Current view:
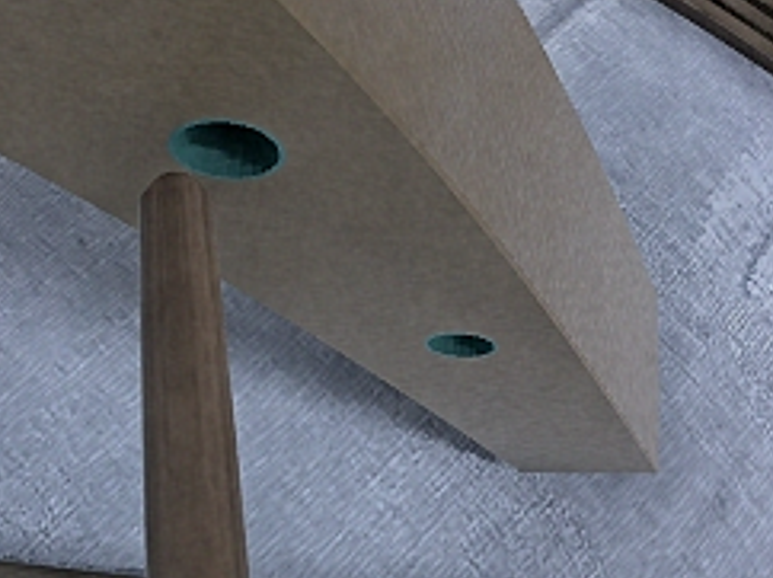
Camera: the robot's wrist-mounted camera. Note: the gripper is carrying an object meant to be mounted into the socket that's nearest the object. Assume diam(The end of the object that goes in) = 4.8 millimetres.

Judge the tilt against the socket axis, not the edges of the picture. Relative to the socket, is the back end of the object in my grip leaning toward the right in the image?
Yes
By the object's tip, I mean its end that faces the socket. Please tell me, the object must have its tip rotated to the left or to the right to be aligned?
To the right.
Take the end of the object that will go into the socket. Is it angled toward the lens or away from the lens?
Away from the lens
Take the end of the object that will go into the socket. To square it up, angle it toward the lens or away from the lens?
Toward the lens
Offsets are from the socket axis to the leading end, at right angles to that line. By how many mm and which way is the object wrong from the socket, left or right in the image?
3.0 mm left
